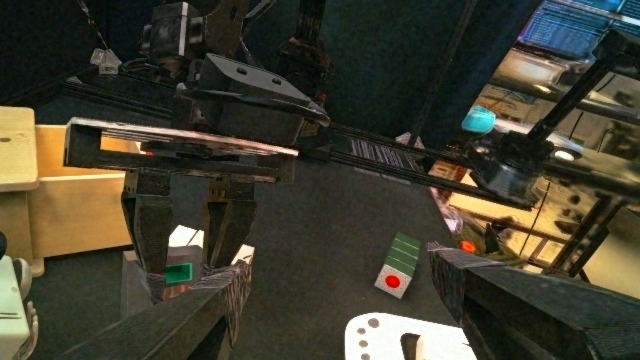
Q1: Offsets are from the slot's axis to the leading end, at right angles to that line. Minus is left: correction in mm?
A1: 2.5 mm
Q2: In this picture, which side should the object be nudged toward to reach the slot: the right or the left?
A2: It should be nudged toward the right.
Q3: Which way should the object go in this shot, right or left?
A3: It should go right.
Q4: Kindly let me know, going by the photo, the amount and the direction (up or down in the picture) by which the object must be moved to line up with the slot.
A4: Up, 12.8 mm
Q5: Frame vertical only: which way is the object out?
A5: Toward the bottom
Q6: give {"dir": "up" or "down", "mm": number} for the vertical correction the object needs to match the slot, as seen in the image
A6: {"dir": "up", "mm": 12.8}
